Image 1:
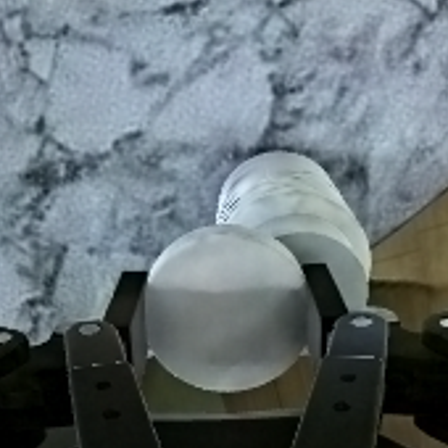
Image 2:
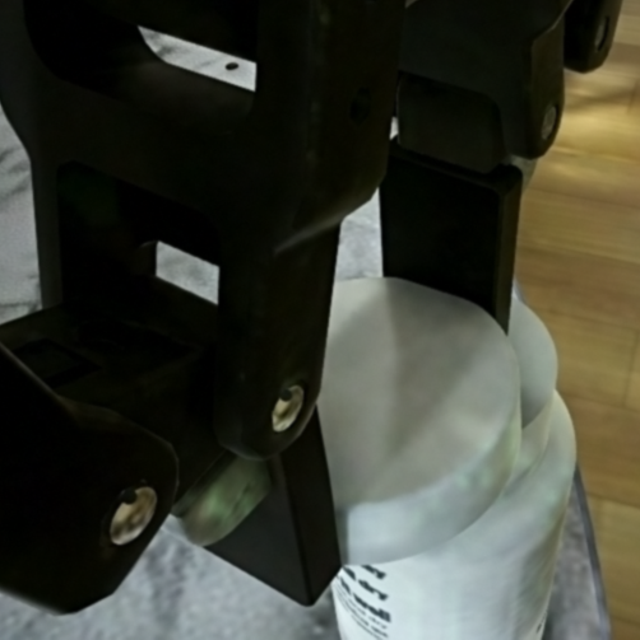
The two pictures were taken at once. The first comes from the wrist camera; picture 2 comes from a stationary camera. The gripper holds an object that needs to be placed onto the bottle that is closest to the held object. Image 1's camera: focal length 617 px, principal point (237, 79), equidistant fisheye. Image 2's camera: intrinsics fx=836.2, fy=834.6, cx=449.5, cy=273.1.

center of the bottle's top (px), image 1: (300, 297)
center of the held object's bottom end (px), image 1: (226, 302)
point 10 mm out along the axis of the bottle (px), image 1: (303, 311)
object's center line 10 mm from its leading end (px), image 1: (226, 314)
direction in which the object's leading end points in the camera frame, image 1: [-0.01, 0.01, 1.00]
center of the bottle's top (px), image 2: (442, 356)
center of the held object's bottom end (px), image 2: (372, 432)
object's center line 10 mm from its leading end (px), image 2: (364, 389)
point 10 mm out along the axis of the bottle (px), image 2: (442, 316)
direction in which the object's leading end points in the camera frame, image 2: [0.06, 0.76, 0.64]
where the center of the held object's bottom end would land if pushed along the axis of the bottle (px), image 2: (373, 441)
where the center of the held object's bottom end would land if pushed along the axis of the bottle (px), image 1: (226, 298)
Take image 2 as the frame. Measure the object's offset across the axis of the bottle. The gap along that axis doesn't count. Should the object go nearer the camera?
No
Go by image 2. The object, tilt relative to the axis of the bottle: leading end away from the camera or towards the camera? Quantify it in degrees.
towards, 3 deg
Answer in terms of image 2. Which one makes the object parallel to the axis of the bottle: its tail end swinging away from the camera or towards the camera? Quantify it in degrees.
towards, 3 deg
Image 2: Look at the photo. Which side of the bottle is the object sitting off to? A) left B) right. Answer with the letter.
A
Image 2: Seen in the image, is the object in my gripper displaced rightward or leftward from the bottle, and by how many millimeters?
Leftward, 12 mm
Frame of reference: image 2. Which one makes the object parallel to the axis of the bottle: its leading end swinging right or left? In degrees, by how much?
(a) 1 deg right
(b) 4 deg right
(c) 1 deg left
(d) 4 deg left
d
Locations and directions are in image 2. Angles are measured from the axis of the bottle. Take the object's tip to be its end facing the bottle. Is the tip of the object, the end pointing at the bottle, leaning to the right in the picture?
Yes
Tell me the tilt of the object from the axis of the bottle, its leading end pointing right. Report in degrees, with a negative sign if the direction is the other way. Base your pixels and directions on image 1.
-1
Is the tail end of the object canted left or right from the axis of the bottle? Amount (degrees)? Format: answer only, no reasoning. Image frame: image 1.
right, 1 deg
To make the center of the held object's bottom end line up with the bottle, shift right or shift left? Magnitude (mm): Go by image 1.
right, 21 mm
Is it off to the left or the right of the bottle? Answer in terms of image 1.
left
